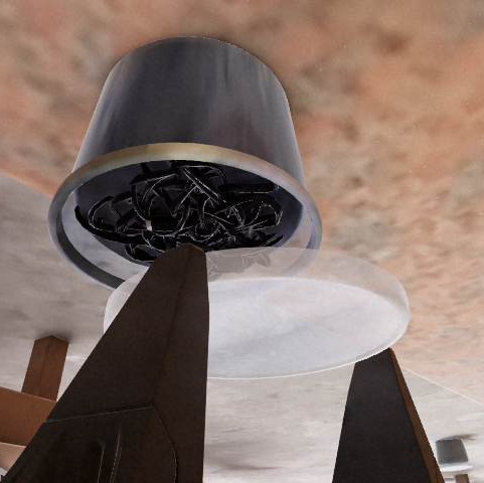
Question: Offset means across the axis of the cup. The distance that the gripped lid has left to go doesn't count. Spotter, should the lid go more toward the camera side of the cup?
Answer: Yes

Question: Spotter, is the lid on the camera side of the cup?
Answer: No

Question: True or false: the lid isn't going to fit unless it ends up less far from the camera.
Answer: True

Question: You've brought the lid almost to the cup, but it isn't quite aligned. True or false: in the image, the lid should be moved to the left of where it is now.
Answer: True

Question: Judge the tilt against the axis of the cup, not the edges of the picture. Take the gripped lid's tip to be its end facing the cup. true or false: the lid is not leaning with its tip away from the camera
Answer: true

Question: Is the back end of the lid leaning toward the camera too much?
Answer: No

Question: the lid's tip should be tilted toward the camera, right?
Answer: no
